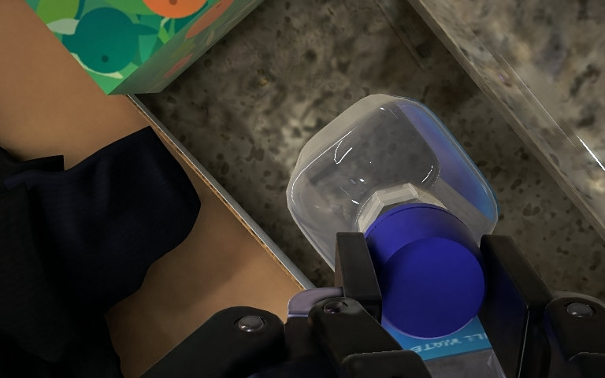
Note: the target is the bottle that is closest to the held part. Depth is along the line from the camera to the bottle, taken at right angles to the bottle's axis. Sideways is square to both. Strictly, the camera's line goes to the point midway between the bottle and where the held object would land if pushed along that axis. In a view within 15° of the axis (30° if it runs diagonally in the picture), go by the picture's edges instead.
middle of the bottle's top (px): [409, 240]
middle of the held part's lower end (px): [415, 259]
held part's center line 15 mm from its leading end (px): [426, 278]
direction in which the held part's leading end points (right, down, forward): [0.00, -0.22, 0.98]
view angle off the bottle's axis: 15°
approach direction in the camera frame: [0.04, -0.16, 0.99]
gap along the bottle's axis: 3.5 mm
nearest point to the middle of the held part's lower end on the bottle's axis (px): [411, 243]
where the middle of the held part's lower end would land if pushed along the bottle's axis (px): [414, 256]

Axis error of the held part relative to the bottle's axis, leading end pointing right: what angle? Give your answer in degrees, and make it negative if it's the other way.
0

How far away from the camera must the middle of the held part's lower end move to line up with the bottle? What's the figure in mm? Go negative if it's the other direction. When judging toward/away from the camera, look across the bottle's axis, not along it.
-4.5

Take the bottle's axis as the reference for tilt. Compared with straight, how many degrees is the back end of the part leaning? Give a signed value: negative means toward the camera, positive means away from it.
+4°
